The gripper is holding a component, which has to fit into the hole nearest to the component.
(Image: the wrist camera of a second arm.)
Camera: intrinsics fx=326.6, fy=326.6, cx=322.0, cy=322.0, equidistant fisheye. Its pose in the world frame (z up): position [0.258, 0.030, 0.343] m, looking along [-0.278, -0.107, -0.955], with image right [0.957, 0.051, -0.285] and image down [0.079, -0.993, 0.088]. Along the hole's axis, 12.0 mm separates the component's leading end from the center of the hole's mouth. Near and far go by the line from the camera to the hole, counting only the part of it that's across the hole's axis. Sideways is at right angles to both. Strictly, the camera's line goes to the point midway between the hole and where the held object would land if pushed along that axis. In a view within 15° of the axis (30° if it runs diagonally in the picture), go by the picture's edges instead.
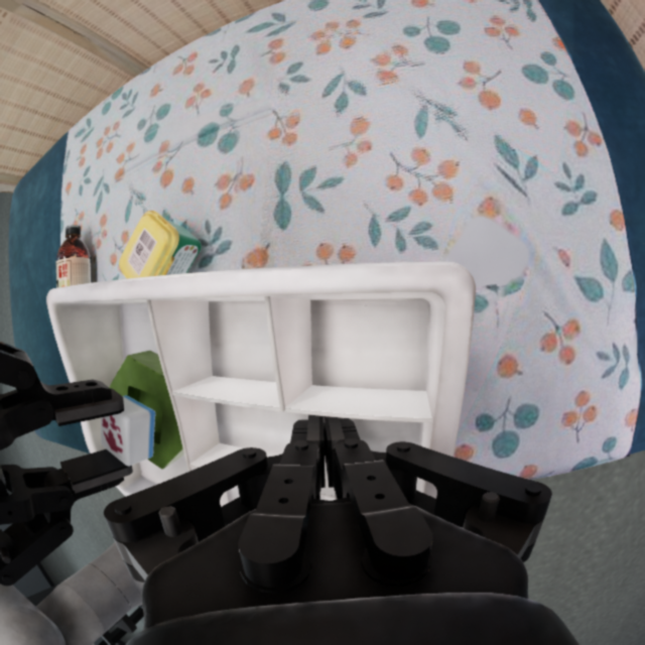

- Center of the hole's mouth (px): (142, 414)
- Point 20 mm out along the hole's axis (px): (118, 425)
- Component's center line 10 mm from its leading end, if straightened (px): (127, 430)
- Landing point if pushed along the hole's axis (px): (154, 418)
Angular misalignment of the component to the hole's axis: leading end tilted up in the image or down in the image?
Down
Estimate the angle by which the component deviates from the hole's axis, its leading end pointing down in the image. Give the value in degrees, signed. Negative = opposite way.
5.9
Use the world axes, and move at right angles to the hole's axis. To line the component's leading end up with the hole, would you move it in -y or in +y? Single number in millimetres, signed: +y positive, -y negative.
-0.2
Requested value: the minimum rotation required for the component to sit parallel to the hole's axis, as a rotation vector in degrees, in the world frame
[2, 9, 0]
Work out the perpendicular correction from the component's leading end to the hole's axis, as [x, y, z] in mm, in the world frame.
[-10.0, -0.2, 0.0]
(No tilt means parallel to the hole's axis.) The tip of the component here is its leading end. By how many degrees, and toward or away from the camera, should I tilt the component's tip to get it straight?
6.9 degrees, away from the camera.
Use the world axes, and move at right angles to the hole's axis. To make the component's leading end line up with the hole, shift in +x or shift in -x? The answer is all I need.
-x
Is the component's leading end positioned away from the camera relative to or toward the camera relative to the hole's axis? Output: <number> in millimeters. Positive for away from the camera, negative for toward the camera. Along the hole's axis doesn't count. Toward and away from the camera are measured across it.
-8.8
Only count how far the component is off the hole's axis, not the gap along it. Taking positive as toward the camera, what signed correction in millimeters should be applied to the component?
-8.8 mm
